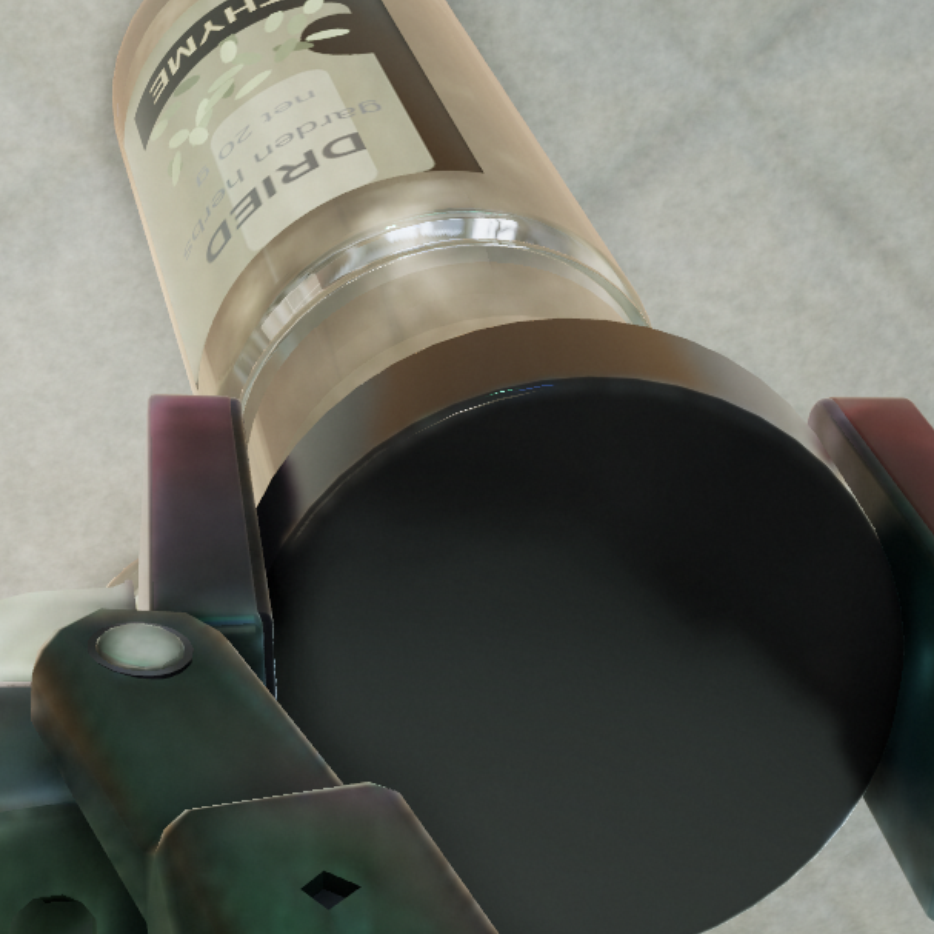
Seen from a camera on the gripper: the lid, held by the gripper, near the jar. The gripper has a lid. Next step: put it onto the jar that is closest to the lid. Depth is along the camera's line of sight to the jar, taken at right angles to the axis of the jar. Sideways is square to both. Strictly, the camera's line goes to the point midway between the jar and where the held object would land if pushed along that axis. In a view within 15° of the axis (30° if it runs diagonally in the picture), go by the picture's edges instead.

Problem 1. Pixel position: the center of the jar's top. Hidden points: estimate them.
(481, 507)

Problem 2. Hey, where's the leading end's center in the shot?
(546, 613)

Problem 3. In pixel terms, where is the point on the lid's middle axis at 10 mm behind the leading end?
(571, 685)

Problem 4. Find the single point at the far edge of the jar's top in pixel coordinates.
(553, 659)

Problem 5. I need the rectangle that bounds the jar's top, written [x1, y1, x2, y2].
[266, 315, 693, 683]

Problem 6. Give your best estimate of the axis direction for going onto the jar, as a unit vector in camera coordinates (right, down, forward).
[-0.16, -0.51, 0.84]

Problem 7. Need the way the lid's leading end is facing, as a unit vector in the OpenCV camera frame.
[-0.03, -0.37, 0.93]

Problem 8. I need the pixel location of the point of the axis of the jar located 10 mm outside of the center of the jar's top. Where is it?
(514, 579)

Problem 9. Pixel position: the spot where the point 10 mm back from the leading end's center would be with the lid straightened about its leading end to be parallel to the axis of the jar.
(589, 704)

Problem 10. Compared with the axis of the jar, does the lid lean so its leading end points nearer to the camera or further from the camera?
Further

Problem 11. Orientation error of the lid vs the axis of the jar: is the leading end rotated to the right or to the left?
Right

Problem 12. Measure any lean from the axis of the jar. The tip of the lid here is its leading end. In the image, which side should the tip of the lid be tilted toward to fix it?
Left

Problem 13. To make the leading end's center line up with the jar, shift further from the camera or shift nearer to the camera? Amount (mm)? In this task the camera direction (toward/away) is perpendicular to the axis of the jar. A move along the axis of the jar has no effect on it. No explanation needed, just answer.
Further, 11 mm
